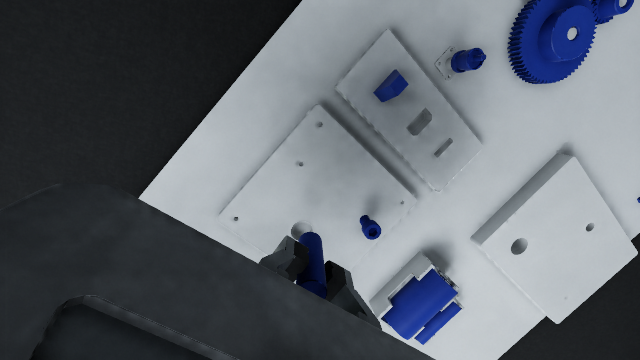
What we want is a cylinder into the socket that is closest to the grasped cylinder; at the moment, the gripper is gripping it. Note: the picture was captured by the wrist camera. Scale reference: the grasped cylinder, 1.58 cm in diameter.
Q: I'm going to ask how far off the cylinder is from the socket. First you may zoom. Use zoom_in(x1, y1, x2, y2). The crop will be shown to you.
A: zoom_in(230, 180, 370, 320)
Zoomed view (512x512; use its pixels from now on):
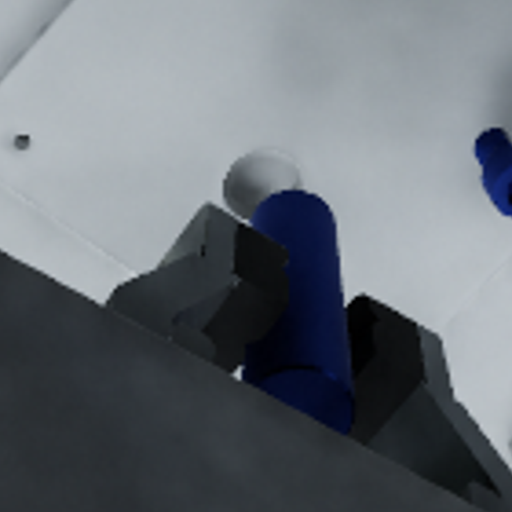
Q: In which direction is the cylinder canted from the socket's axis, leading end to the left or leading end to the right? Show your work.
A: Leading end at (292, 226)
30 mm back along its center line: (295, 328)
If it were straight, that would be at (318, 325)
The difference has a component of 22.7 px to the left
At about 6.53 px/mm, that's 22.7 / 6.53 = 3.5 mm
Its rear end leans asin(3.5 / 30) = 7° that way, so its leading end points to the right
Final answer: right
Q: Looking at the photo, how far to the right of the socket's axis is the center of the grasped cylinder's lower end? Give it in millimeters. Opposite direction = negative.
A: 3.8
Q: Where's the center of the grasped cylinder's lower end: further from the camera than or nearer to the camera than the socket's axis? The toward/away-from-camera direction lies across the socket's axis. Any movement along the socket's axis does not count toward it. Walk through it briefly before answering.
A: Leading end at (292, 226), socket at (263, 187)
Gap along the axis ≈ 25.5 mm
Pushed straight in, it lands at (277, 164)
Its miss has a component of 18.7 px nearer to the camera
Scale that way ≈ 4.32 px/mm
Offset = 18.7 / 4.32 = 4.3 mm
Final answer: nearer
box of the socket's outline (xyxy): [223, 150, 303, 223]
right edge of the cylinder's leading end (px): (335, 218)
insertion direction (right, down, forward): [-0.16, -0.29, 0.94]
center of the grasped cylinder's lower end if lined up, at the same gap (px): (277, 252)
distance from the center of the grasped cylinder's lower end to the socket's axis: 5.7 mm
